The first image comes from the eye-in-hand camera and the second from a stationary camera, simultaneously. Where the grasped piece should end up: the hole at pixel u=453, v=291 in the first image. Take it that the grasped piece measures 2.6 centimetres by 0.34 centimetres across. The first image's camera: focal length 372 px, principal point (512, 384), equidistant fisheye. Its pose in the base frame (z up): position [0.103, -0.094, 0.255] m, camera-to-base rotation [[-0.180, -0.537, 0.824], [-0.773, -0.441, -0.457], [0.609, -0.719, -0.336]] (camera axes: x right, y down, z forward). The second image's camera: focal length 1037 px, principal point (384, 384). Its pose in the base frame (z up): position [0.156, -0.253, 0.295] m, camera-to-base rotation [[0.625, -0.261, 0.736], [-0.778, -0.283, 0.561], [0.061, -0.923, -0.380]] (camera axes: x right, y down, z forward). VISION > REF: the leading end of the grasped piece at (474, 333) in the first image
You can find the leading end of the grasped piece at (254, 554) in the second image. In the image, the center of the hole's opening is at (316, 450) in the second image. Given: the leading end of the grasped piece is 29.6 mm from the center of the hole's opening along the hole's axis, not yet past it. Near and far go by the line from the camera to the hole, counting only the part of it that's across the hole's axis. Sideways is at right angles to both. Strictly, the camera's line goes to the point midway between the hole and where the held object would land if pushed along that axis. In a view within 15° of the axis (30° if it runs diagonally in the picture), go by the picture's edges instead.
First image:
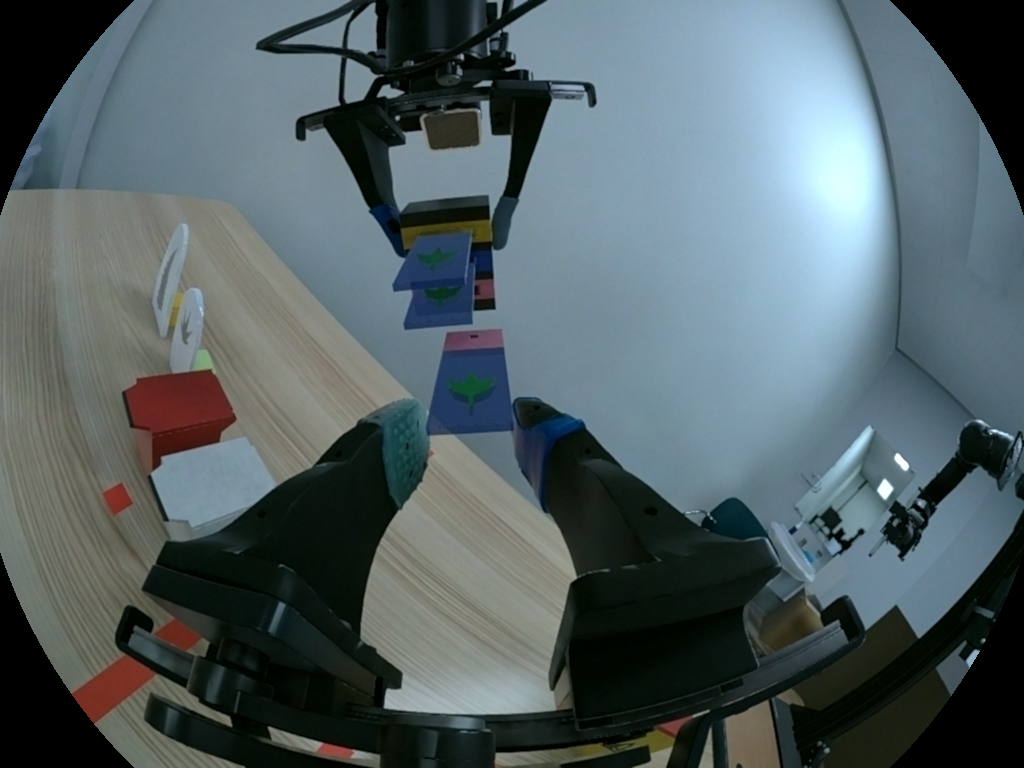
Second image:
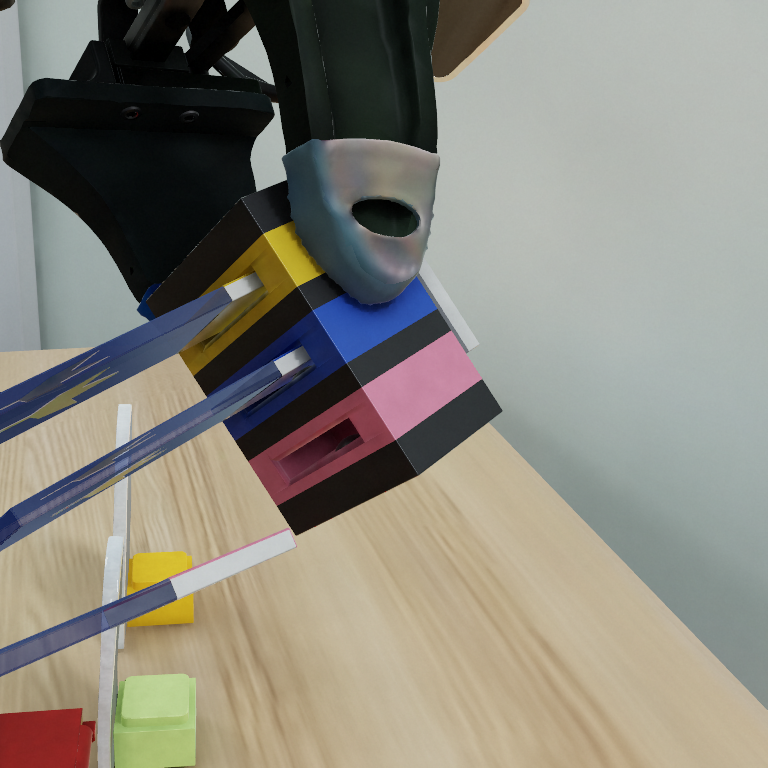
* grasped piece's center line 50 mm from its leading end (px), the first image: (471, 385)
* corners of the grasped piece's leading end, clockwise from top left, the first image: (446, 331), (502, 328), (502, 335), (447, 338)
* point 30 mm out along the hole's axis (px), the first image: (448, 320)
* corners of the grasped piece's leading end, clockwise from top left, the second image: (215, 562), (290, 526), (298, 546), (223, 580)
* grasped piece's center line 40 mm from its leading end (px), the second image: (25, 653)
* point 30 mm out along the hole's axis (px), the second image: (197, 529)
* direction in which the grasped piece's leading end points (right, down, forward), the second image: [0.72, -0.24, 0.65]
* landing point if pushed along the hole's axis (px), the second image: (371, 470)
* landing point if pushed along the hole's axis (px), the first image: (475, 303)
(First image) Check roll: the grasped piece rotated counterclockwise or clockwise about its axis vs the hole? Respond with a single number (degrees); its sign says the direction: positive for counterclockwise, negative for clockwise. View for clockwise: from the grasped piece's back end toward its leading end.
0
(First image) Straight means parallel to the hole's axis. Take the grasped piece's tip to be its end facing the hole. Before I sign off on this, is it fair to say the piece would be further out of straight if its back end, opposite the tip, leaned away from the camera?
No
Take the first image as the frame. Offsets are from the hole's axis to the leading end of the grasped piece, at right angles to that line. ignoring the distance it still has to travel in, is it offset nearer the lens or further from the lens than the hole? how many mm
further from the lens, 6 mm
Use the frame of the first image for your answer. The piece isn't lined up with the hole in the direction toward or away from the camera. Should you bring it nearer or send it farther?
Nearer
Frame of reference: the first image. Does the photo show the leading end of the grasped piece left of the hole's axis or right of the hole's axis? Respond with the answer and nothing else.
right
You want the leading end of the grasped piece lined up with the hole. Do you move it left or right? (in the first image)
left
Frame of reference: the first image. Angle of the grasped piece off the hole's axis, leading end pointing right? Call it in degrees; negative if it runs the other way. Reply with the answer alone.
1
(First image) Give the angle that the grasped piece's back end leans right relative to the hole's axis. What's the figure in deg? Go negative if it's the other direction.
-1
